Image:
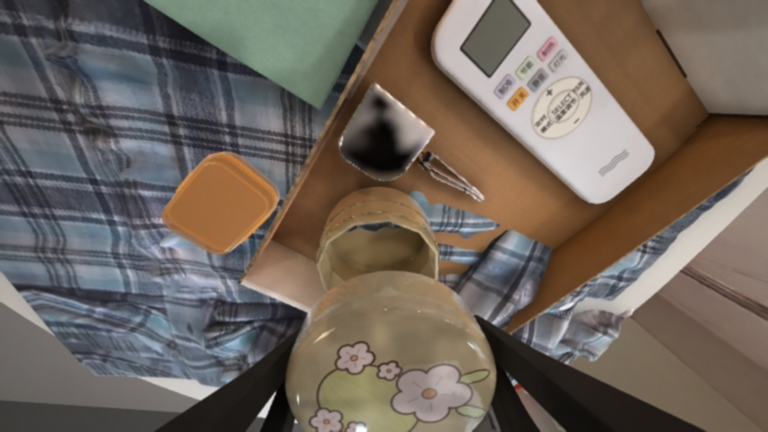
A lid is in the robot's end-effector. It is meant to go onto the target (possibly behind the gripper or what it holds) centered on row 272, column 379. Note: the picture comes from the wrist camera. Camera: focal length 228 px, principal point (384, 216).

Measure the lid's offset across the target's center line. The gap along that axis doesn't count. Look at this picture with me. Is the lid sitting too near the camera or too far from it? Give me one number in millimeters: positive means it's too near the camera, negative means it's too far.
-5.5 mm
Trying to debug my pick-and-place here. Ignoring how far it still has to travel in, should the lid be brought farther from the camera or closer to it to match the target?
Closer
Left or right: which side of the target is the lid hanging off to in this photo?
right
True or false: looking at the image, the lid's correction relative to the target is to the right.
False
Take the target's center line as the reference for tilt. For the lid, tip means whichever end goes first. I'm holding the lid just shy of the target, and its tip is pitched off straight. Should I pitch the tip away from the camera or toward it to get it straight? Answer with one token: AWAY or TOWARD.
TOWARD
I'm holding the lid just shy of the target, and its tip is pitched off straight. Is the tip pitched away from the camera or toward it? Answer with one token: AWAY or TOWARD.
AWAY
